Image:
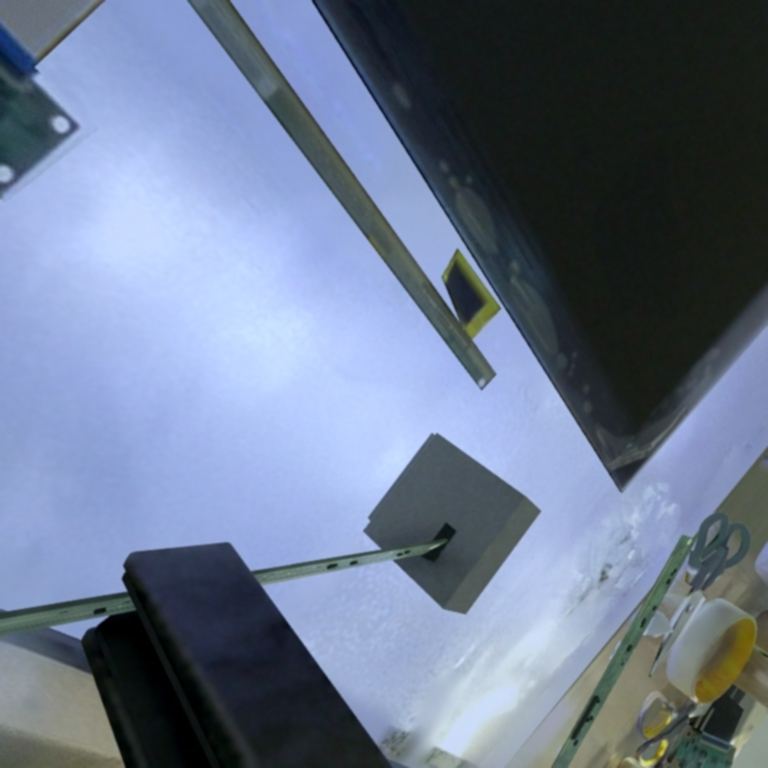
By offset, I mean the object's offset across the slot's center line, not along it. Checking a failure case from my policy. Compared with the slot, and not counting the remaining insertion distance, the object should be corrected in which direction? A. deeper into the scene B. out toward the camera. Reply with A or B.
A

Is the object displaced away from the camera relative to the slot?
No

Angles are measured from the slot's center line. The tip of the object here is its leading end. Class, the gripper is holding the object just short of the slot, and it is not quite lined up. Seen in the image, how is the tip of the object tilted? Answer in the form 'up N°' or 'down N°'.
up 17°

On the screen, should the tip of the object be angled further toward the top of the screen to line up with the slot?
No

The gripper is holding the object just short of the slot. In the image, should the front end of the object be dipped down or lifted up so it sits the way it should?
down

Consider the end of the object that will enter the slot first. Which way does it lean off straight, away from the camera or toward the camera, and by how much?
Toward the camera, 2°

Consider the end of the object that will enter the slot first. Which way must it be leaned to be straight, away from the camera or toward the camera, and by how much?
Away from the camera, 2°

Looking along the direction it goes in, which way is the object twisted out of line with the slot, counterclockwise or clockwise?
It's twisted 30° clockwise out of line.

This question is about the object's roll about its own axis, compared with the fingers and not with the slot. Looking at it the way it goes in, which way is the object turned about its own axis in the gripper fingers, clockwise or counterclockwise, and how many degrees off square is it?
23° clockwise

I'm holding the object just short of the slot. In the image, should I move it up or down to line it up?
up

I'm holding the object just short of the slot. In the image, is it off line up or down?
down

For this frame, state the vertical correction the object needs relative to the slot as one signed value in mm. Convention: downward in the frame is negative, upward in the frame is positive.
+1 mm
